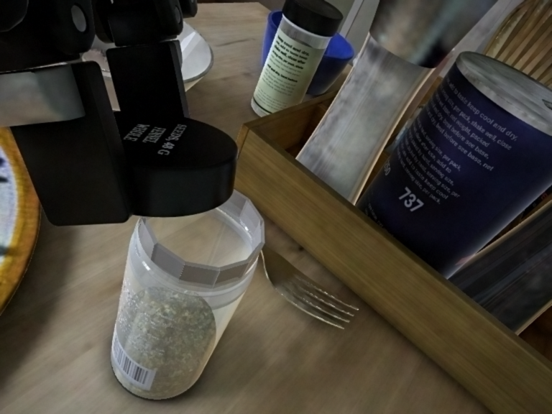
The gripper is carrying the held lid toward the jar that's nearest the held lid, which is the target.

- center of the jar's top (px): (207, 219)
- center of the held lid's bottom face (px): (156, 177)
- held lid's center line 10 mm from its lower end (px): (157, 147)
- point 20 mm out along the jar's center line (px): (223, 174)
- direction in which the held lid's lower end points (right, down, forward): [-0.19, 0.87, 0.46]
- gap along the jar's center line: 11.2 mm
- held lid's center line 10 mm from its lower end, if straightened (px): (161, 152)
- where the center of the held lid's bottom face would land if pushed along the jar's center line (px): (150, 203)
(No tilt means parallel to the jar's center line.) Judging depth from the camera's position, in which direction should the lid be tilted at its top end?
Toward the camera's position
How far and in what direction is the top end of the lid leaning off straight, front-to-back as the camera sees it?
15.1° away from the camera
